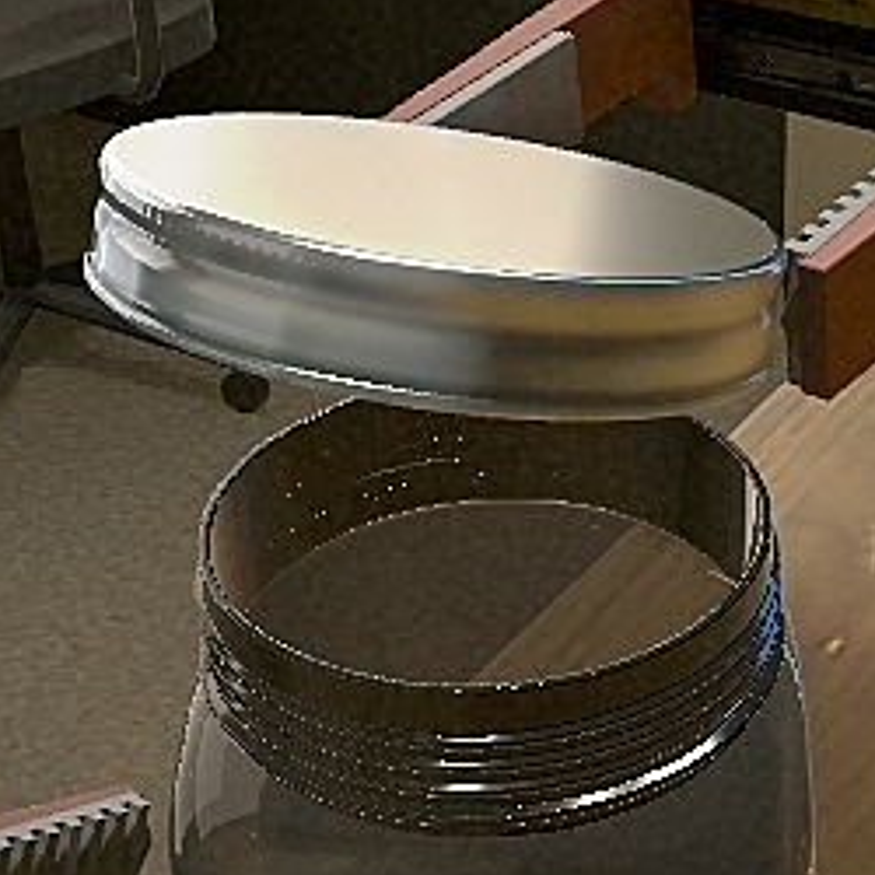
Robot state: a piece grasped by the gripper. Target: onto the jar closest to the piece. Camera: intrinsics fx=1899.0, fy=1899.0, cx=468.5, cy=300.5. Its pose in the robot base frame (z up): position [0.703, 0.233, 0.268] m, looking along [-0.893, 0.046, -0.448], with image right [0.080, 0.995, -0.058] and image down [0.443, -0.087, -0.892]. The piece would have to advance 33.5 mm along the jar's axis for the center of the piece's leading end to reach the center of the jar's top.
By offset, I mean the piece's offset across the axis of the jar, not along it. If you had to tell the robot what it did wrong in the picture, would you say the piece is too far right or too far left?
I'd say it's too far left.
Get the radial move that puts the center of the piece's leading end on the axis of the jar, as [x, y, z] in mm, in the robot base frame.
[-5.1, 5.5, 0.0]
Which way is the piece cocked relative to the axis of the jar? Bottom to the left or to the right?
Left
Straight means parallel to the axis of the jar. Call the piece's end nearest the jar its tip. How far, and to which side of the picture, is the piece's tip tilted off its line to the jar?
12° to the left
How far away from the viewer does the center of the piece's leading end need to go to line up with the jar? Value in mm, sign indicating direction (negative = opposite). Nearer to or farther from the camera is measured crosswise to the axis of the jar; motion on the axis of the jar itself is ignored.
5
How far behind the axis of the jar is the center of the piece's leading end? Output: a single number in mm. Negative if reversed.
-5
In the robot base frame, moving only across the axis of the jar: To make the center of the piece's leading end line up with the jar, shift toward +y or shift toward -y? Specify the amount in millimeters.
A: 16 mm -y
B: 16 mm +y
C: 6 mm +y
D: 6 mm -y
C
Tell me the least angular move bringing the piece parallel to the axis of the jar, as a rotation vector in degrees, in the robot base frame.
[13, 11, 0]
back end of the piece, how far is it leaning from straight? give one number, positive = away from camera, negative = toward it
+12°
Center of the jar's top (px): (484, 510)
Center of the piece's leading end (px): (428, 308)
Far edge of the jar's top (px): (472, 372)
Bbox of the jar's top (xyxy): [197, 372, 772, 692]
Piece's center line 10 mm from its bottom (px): (440, 229)
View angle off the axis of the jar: 57°
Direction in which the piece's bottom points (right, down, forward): [-0.15, 0.96, 0.25]
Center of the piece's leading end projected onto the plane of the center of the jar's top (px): (445, 536)
